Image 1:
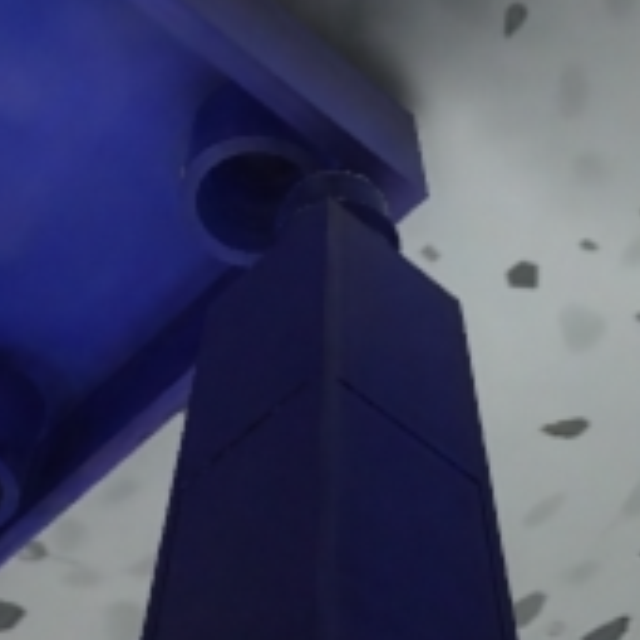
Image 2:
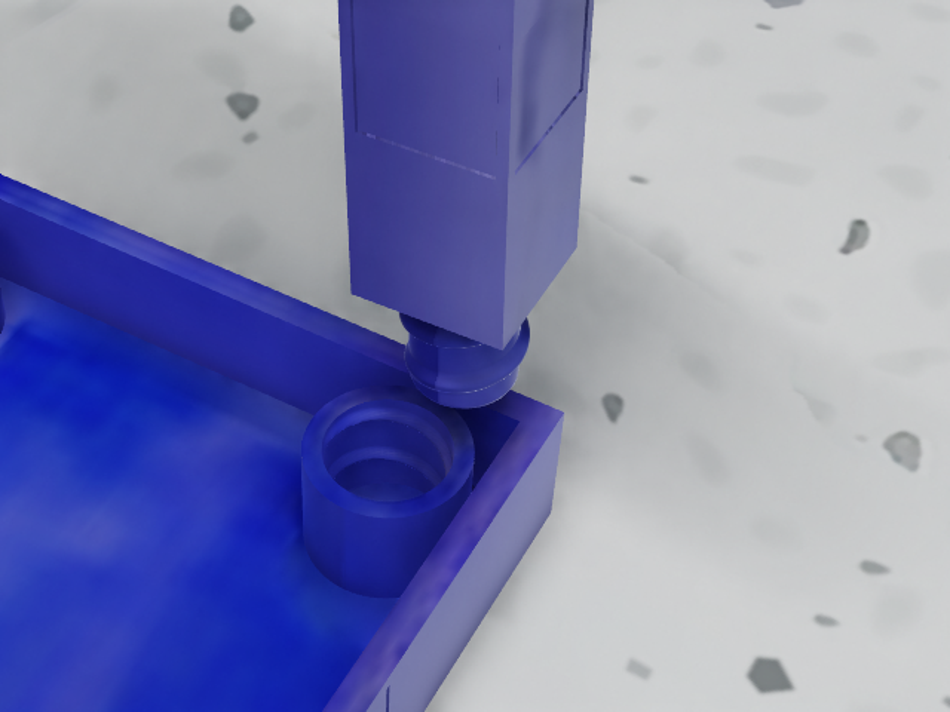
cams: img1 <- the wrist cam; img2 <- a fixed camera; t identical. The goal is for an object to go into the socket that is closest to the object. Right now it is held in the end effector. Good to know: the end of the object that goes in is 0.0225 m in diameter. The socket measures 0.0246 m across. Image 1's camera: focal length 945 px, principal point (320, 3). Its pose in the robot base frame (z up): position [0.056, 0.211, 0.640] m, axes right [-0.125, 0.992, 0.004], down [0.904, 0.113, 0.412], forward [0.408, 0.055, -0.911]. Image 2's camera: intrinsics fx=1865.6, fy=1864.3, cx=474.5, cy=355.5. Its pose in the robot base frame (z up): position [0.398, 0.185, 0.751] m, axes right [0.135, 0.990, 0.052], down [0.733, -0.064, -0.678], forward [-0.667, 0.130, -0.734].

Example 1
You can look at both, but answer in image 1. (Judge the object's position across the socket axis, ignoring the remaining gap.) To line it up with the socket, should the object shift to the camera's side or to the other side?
the other side

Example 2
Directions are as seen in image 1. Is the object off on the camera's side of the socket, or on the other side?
the camera's side

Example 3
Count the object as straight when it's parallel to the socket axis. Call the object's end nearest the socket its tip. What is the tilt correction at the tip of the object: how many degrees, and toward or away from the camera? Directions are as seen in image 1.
2° toward the camera

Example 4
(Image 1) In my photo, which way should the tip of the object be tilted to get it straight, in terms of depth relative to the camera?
Toward the camera

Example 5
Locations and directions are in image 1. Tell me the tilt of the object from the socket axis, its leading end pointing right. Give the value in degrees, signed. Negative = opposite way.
2

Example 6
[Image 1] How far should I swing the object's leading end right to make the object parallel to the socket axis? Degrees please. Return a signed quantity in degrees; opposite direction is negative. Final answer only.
-2

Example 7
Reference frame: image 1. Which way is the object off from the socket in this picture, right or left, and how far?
Right, 15.6 mm

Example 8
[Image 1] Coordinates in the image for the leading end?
(334, 214)

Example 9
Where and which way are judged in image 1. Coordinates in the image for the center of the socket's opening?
(256, 203)

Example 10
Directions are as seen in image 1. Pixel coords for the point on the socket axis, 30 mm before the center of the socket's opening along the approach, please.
(246, 307)

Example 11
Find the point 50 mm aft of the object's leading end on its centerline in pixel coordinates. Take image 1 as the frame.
(331, 418)

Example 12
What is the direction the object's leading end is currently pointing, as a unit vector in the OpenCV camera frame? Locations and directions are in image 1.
[0.02, -0.37, 0.93]

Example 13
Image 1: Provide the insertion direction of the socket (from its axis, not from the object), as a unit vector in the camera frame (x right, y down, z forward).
[0.00, -0.41, 0.91]

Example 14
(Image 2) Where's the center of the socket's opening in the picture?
(388, 449)

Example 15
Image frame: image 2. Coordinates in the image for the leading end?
(463, 370)

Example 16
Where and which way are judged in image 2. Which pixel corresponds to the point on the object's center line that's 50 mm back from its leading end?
(466, 163)

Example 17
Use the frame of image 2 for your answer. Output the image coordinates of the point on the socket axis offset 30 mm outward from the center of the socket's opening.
(391, 340)

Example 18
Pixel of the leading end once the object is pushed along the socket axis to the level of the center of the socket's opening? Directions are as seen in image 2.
(461, 411)

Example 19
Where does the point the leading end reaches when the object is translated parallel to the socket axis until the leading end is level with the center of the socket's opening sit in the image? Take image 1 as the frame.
(333, 178)
